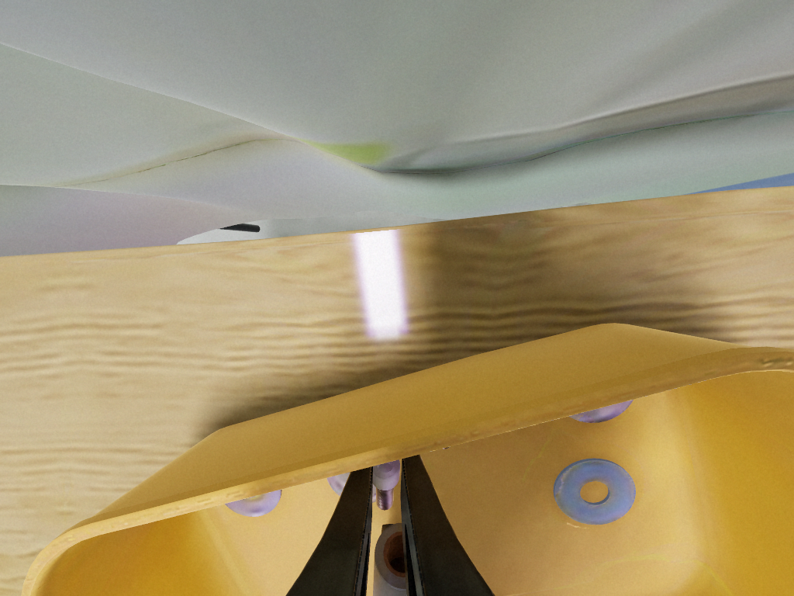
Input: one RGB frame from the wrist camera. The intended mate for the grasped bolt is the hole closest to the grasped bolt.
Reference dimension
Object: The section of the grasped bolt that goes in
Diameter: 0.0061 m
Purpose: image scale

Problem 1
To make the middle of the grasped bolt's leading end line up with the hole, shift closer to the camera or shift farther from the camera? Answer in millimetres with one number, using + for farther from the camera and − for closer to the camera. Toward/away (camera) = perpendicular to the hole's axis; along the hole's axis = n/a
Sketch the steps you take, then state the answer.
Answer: Leading end at (384, 501), hole at (402, 552)
Gap along the axis ≈ 12.3 mm
Pushed straight in, it lands at (383, 523)
Its miss has a component of 27.0 px farther from the camera
Scale that way ≈ 3.16 px/mm
Offset = 27.0 / 3.16 = 8.5 mm
Answer: -8.5
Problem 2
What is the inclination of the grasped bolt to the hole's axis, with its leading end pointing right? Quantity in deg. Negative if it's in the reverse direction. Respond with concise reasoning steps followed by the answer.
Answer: Leading end at (384, 501)
20 mm back along its center line: (385, 468)
If it were straight, that would be at (386, 461)
The difference has a component of 0.8 px left
At about 3.06 px/mm, that's 0.8 / 3.06 = 0.3 mm
Its rear end leans asin(0.3 / 20) = 1° that way, so its leading end points right
Answer: 1
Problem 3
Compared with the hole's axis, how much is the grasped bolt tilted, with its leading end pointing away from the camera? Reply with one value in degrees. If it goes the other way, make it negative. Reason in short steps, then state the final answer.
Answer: Leading end at (384, 501)
20 mm back along its center line: (385, 468)
If it were straight, that would be at (386, 461)
The difference has a component of 7.4 px closer to the camera
At about 2.76 px/mm, that's 7.4 / 2.76 = 2.7 mm
Its rear end leans asin(2.7 / 20) = 8° that way, so its leading end points farther from the camera
Answer: 8
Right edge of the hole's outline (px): (418, 554)
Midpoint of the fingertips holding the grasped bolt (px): (387, 460)
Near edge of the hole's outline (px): (401, 572)
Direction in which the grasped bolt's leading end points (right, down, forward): [-0.03, 0.87, 0.49]
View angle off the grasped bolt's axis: 26°
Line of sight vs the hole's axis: 27°
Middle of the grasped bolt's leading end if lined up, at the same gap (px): (405, 530)
